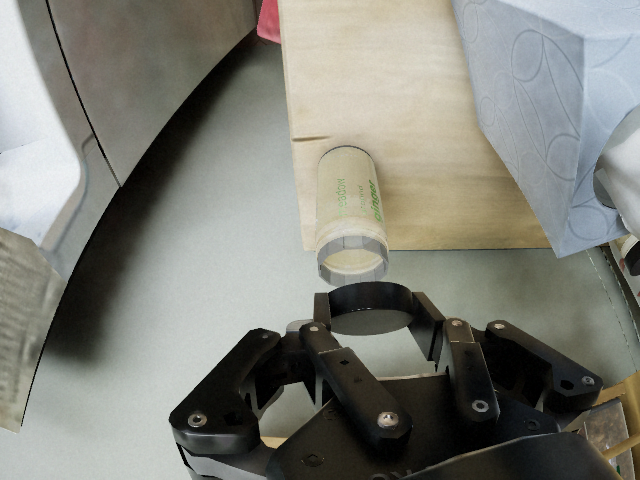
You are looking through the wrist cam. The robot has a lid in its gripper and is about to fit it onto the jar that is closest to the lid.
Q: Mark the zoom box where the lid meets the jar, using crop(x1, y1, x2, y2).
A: crop(280, 190, 460, 370)
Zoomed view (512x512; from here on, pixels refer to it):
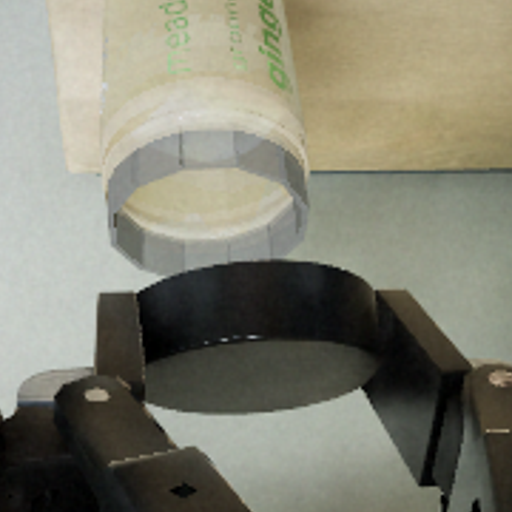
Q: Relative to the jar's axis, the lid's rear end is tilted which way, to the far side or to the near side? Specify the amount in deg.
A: 9 degrees to the far side
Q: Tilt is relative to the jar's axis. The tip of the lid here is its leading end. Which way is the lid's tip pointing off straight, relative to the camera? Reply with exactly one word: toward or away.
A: toward
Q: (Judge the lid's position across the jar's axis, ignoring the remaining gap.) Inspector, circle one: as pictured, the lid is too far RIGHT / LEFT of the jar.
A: Right
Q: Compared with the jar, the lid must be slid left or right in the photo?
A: Left
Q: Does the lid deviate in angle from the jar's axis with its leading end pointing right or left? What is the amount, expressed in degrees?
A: 0 degrees
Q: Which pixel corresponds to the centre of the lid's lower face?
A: (249, 312)
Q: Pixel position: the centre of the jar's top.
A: (208, 228)
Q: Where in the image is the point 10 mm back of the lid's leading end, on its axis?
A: (252, 361)
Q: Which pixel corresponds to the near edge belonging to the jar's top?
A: (202, 163)
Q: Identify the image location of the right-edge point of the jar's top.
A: (310, 220)
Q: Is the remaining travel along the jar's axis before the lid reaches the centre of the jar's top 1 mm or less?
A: No
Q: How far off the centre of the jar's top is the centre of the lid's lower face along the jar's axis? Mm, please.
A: 22.2 mm
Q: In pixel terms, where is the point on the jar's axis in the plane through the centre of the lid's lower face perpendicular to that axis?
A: (213, 320)
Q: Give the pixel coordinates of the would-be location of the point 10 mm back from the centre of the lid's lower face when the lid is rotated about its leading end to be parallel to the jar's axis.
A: (252, 358)
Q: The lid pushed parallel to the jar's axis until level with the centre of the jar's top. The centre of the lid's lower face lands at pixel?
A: (241, 219)
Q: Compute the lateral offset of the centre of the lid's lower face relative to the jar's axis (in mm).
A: 7.4
